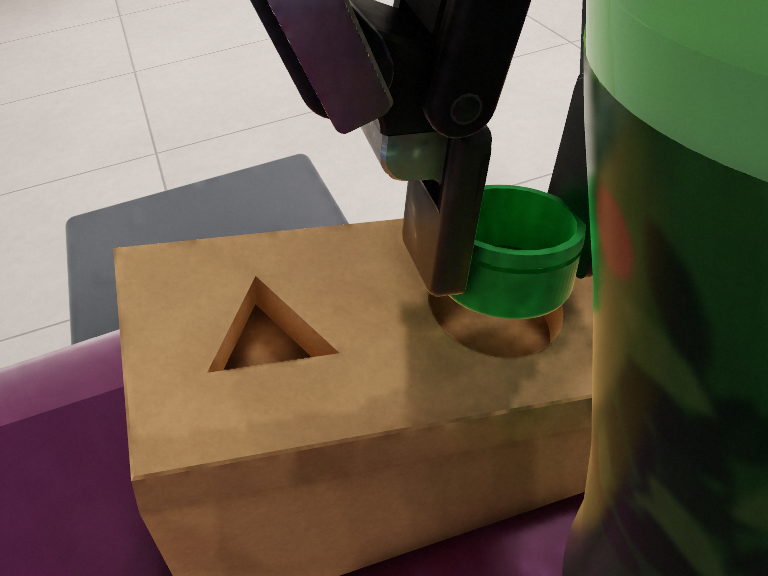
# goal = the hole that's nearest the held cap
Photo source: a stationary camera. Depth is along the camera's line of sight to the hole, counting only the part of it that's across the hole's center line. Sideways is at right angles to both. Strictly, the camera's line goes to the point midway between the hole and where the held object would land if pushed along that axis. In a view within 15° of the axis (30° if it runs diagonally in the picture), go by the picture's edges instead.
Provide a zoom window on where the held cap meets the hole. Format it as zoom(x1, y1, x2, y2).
zoom(360, 180, 580, 400)
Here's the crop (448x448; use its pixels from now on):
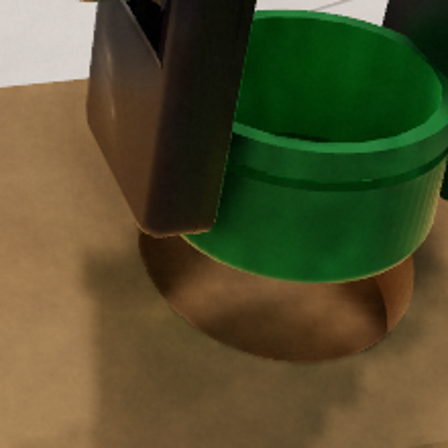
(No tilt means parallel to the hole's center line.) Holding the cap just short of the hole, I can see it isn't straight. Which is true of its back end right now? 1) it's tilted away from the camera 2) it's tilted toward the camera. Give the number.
1
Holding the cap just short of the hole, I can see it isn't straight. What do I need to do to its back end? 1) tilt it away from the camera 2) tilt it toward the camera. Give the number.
2
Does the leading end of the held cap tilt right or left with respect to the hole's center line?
Right
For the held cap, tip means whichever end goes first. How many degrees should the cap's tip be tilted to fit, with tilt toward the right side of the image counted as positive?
-10°
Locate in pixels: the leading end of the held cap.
(291, 210)
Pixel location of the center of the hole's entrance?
(276, 246)
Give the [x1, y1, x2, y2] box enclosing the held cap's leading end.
[158, 141, 426, 291]
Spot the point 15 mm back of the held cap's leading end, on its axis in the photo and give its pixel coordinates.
(310, 88)
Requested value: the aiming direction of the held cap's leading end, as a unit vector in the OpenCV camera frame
[-0.04, 0.82, 0.56]
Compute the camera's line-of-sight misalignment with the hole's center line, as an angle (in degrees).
42°
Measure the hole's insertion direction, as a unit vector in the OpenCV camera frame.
[-0.13, 0.64, 0.76]
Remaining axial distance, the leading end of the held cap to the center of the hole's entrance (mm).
5.9 mm
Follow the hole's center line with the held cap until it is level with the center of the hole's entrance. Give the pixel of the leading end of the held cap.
(278, 245)
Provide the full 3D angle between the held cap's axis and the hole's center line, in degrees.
16°
